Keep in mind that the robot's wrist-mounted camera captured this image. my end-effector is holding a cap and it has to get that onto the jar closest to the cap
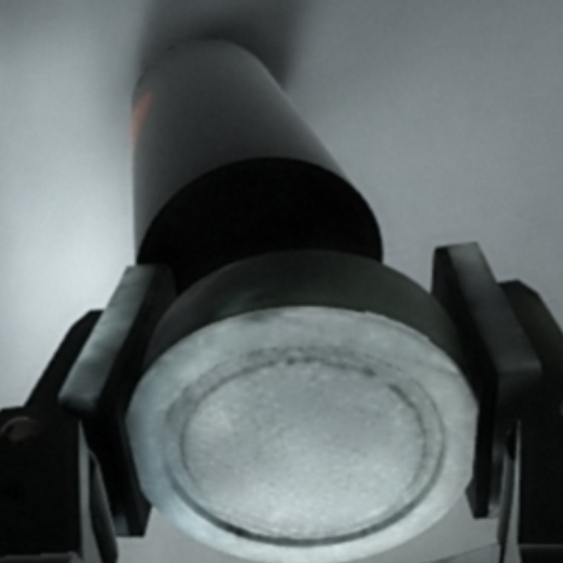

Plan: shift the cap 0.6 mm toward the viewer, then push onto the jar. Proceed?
No. Swing the cap's back end 13° to the right and 5° away from the viewer, pivoting on its leading end. Then make that move, and push it straight on.

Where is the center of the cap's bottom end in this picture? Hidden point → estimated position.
[305, 389]

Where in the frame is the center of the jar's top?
[262, 274]

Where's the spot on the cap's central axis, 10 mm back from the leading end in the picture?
[303, 442]

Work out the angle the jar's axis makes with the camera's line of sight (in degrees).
32°

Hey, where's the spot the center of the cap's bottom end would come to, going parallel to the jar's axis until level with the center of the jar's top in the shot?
[264, 277]

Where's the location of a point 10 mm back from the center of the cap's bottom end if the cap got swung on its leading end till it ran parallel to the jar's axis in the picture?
[323, 441]

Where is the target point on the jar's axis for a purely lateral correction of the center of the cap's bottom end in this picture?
[302, 386]
